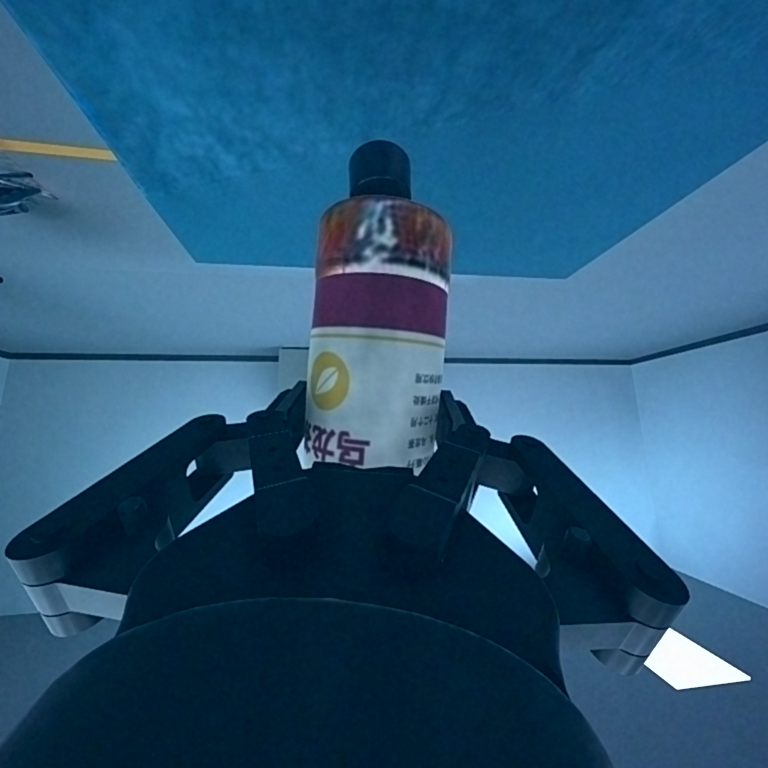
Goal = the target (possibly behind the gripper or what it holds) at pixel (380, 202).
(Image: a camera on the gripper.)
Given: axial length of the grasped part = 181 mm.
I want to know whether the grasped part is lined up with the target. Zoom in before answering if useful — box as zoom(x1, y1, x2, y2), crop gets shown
zoom(120, 50, 520, 450)
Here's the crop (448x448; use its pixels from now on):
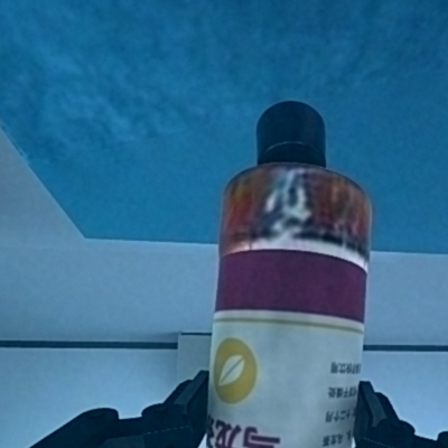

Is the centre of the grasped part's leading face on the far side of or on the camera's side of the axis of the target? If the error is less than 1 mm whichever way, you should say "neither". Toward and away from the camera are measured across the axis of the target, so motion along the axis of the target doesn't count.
neither

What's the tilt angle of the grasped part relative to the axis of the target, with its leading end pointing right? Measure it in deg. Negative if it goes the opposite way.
6

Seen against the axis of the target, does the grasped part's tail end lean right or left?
left

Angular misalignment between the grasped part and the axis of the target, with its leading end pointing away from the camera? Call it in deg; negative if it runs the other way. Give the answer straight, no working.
-13

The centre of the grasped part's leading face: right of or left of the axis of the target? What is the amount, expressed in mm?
right, 2 mm
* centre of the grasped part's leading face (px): (297, 199)
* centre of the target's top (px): (291, 171)
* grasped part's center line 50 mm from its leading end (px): (288, 316)
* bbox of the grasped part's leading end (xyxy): [227, 158, 365, 226]
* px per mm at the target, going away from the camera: 1.8
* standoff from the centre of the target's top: 14 mm
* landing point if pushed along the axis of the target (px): (297, 170)
